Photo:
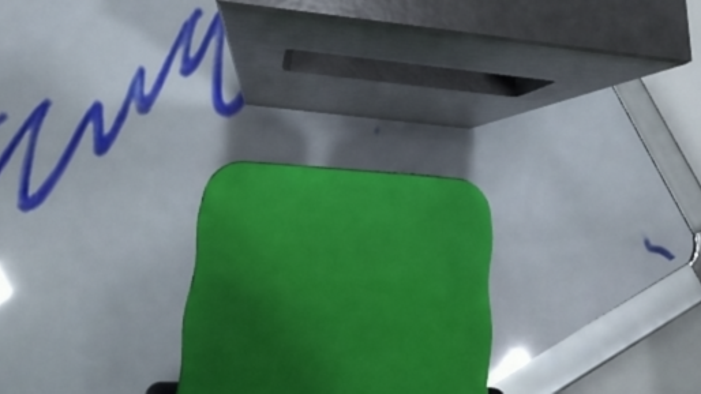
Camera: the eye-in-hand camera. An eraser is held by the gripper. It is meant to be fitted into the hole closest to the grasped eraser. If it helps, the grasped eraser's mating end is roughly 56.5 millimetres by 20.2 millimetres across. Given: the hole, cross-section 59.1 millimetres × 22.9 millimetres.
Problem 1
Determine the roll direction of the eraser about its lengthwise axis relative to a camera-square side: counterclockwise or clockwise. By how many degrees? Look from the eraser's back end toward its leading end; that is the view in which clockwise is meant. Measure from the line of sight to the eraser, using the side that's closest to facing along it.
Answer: Clockwise, 7 deg

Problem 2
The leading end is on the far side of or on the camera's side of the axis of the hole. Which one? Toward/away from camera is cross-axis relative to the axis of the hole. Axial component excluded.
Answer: Camera's side

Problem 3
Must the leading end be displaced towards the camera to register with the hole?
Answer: No

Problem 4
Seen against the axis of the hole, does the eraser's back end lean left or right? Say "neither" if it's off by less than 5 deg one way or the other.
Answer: neither
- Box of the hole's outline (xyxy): [281, 48, 559, 97]
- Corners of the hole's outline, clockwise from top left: (284, 48), (559, 81), (516, 97), (281, 70)
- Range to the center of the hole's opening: 13.3 cm
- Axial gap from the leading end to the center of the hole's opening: 21.6 mm
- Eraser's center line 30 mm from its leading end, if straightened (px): (333, 330)
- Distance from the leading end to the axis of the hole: 13.5 mm
